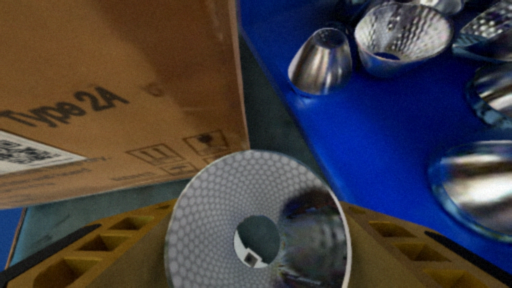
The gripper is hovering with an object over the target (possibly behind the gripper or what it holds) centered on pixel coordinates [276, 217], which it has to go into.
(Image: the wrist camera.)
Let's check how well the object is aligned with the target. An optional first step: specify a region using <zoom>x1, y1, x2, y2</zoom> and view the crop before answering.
<zoom>170, 98, 360, 288</zoom>
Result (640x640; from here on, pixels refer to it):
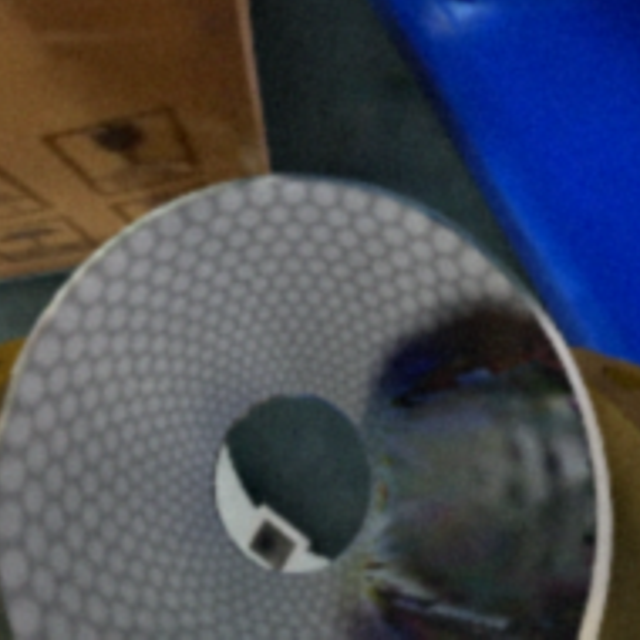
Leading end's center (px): [293, 478]
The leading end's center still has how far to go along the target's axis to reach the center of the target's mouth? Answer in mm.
Unclear when looking along the axis: about 31 to 49 mm. A side view would settle it.
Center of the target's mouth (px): [358, 401]
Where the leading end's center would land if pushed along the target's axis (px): [302, 469]
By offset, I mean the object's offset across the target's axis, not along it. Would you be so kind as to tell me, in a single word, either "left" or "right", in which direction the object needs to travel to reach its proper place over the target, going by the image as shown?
right
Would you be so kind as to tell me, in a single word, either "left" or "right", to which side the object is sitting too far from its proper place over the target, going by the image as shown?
left
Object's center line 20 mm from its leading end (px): [294, 459]
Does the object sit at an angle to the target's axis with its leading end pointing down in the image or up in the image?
Down
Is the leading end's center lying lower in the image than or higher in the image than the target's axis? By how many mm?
15.2 mm lower
